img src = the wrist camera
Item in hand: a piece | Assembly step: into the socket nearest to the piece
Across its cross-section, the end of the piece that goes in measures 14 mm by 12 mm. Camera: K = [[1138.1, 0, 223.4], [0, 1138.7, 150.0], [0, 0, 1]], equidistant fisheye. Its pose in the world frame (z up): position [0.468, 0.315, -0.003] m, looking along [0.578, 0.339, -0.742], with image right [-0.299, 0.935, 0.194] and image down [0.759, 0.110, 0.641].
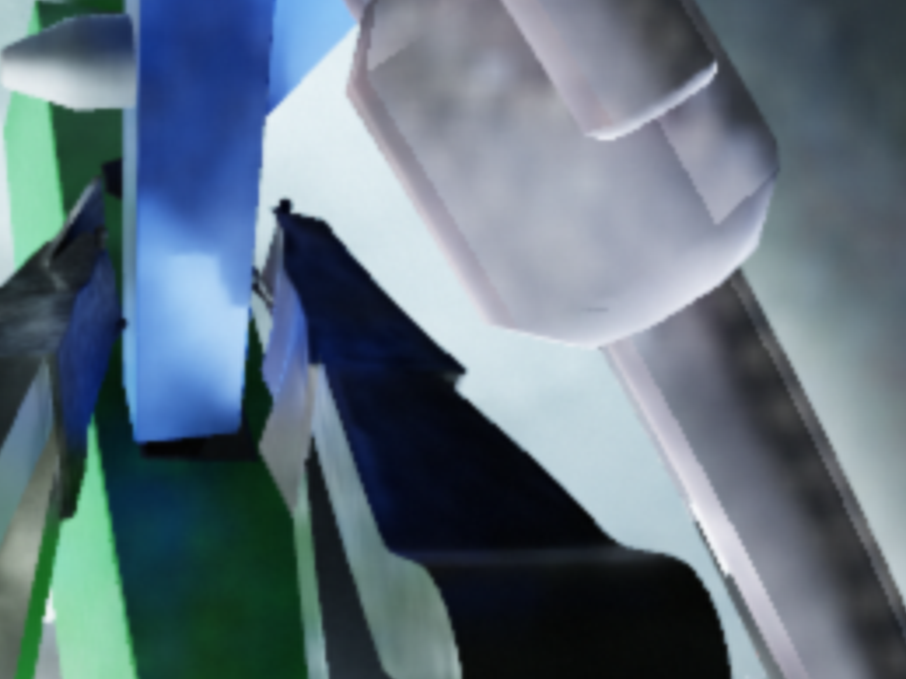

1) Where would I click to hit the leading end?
(180, 406)
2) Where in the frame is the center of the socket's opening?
(191, 417)
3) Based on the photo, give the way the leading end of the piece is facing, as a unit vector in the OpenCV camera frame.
[-0.05, 0.84, 0.55]
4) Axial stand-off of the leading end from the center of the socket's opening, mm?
4.8 mm
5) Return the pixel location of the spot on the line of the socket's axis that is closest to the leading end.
(200, 397)
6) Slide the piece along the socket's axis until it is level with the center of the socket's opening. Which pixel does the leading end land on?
(171, 427)
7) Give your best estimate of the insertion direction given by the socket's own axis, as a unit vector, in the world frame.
[1.00, 0.00, 0.00]
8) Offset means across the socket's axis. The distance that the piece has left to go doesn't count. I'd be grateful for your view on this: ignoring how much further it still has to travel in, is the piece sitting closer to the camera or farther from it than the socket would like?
closer
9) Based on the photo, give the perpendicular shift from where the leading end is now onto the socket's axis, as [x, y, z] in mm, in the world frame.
[0.0, 3.3, -1.9]
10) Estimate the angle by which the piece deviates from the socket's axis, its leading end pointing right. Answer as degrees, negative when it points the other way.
15
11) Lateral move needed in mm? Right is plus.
2.0 mm
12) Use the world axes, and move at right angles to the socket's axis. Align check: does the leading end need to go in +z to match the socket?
no
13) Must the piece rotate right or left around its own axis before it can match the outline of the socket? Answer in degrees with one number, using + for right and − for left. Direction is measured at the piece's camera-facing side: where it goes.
2
